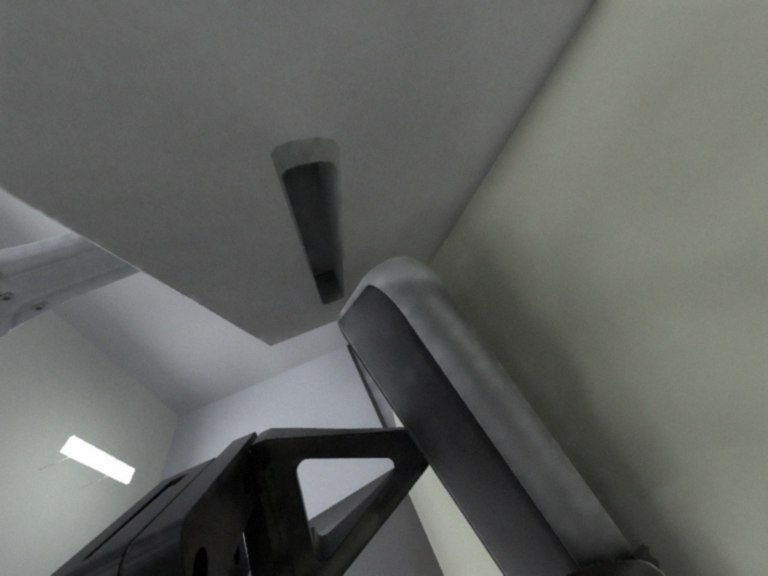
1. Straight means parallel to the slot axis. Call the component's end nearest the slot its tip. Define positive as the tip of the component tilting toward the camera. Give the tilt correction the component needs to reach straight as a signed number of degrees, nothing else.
-14
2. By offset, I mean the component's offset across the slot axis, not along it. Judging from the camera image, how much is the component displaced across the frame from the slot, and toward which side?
5 mm toward the right
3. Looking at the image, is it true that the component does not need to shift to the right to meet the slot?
Yes
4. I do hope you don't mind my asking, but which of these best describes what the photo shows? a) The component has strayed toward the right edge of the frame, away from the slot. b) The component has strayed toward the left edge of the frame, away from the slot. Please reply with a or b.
a
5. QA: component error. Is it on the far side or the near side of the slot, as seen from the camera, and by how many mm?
Far side, 2 mm
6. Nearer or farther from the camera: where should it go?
nearer
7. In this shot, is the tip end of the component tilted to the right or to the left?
It's tilted to the left.
